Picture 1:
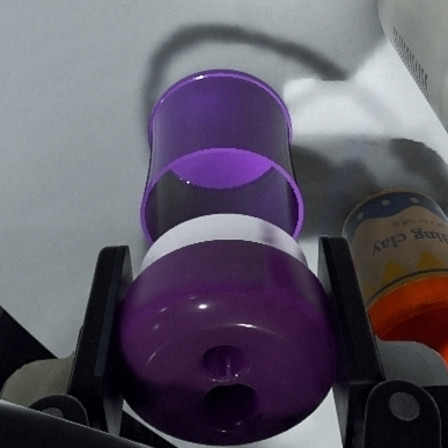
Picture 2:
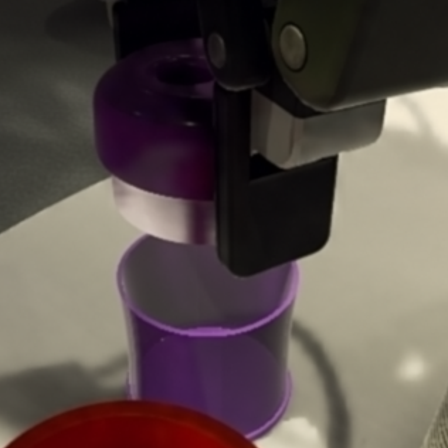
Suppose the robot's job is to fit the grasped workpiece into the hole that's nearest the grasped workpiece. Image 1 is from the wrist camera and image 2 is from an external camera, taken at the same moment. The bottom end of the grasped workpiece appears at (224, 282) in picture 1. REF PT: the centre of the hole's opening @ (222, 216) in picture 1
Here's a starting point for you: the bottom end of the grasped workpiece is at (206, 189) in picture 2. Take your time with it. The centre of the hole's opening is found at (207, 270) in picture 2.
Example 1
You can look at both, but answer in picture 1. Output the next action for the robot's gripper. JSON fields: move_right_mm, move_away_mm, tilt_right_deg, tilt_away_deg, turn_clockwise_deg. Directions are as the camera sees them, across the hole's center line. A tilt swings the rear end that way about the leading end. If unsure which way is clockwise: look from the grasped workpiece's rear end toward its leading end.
{"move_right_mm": -0.2, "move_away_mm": -0.5, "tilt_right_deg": 0, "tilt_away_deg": 1, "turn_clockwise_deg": 0}
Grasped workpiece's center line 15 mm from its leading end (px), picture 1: (226, 333)
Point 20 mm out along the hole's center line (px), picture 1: (223, 271)
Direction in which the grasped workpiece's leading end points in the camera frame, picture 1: [-0.04, -0.43, 0.90]
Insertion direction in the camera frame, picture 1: [-0.04, -0.45, 0.89]
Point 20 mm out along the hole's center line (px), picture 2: (207, 200)
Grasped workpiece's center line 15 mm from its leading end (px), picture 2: (207, 126)
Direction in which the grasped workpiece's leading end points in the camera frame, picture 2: [-0.07, 0.80, 0.59]
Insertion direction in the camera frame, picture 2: [-0.05, 0.80, 0.60]
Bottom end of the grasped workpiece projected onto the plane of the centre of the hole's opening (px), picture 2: (206, 271)
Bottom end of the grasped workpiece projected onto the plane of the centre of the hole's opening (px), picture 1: (223, 217)
